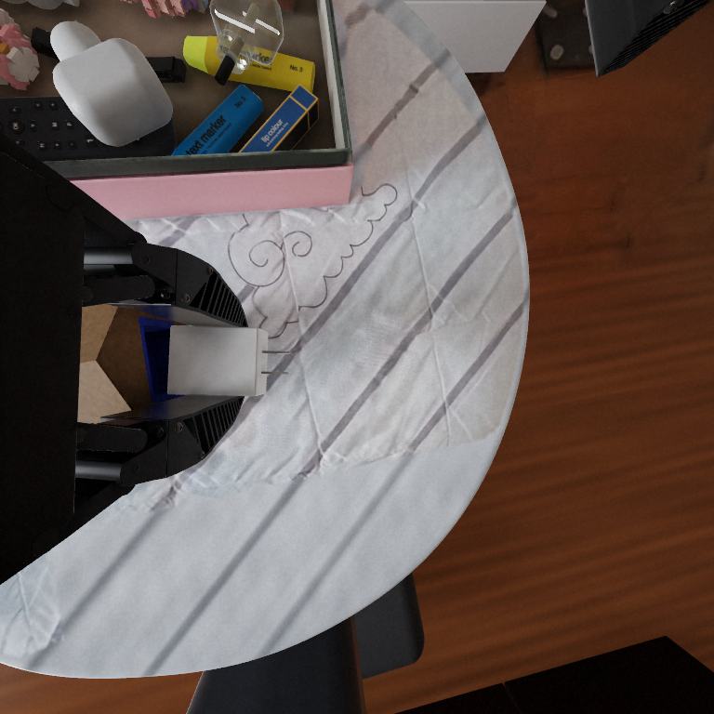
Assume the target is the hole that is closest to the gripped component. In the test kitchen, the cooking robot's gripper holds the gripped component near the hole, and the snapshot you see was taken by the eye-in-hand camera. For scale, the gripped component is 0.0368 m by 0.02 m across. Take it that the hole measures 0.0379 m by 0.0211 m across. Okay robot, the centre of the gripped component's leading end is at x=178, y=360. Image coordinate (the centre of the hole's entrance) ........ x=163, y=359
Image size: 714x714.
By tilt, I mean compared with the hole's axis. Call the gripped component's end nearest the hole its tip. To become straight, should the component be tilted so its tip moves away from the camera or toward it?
It should be tilted so its tip moves away from the camera.

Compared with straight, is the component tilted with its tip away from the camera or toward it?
It's tilted with its tip toward the camera.

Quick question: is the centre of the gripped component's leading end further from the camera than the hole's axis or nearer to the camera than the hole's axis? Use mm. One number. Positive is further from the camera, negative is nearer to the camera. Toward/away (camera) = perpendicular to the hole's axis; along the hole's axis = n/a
+0.1

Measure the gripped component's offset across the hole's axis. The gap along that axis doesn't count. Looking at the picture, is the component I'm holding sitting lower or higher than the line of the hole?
lower

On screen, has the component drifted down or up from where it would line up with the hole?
Down

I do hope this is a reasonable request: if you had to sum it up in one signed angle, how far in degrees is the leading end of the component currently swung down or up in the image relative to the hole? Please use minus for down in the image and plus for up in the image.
+12°

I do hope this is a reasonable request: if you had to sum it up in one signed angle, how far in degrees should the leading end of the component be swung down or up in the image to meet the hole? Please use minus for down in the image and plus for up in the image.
-12°

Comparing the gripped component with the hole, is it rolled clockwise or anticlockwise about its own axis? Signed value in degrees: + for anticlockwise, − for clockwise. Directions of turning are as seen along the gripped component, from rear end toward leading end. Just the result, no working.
-2

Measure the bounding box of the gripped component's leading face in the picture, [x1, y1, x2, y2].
[165, 325, 189, 394]

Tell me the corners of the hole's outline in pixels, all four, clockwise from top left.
x=142, y=324, x=171, y=328, x=181, y=390, x=153, y=395

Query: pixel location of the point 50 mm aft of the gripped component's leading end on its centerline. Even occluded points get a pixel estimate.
x=267, y=362

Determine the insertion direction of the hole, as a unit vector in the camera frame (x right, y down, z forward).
[-0.98, 0.17, 0.11]

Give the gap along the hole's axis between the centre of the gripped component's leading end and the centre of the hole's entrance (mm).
8.8 mm

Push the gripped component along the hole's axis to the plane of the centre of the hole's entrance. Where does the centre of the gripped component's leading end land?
x=164, y=362
